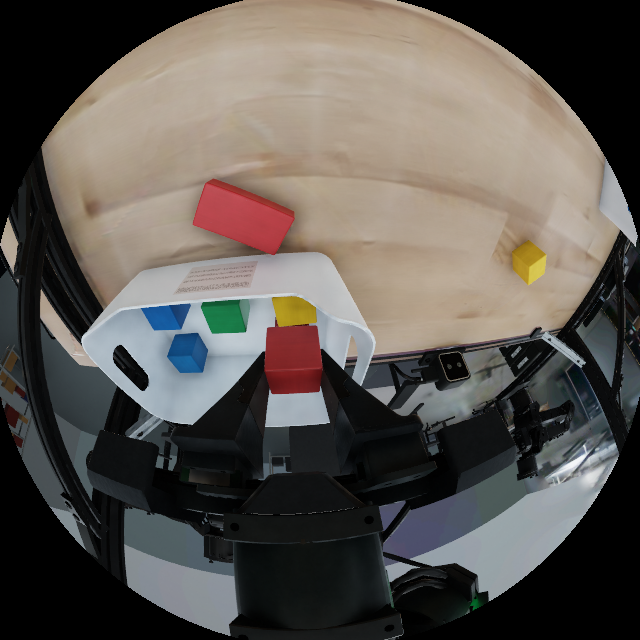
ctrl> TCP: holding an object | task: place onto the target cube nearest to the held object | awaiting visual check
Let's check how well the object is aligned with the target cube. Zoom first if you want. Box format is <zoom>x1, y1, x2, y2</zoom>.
<zoom>230, 280, 390, 440</zoom>
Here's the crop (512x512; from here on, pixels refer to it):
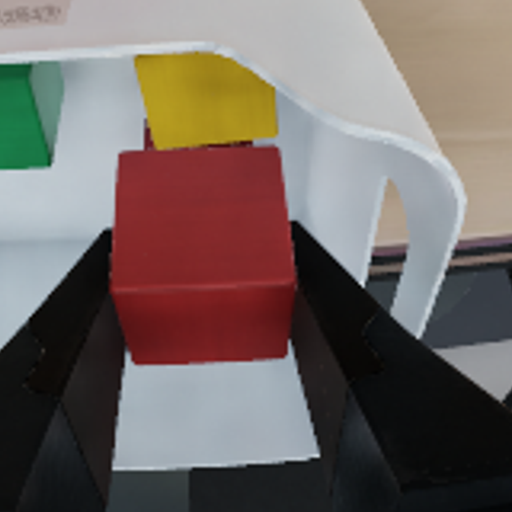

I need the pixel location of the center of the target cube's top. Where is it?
x=209, y=100

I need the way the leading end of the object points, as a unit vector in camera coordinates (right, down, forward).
[-0.10, -0.73, 0.67]

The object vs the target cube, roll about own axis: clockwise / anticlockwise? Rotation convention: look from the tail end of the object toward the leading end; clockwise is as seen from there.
clockwise

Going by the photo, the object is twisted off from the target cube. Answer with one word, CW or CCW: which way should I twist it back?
CCW

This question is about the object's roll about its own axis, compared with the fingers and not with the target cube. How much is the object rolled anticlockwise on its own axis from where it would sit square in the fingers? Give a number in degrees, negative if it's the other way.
-1

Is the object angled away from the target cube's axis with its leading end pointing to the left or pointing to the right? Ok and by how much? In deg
0 deg

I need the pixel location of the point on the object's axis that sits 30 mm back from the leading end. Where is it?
x=207, y=330

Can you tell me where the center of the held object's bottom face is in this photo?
x=201, y=195

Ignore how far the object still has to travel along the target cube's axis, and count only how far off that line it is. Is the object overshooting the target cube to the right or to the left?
left

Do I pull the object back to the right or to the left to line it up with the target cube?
right

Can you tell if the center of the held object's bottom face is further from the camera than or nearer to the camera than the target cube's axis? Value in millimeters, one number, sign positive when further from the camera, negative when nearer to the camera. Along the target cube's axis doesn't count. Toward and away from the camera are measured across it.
-0.1

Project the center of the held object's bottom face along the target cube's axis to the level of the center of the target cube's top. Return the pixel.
x=198, y=100

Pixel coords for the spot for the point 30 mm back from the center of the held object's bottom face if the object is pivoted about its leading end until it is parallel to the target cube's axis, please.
x=207, y=327
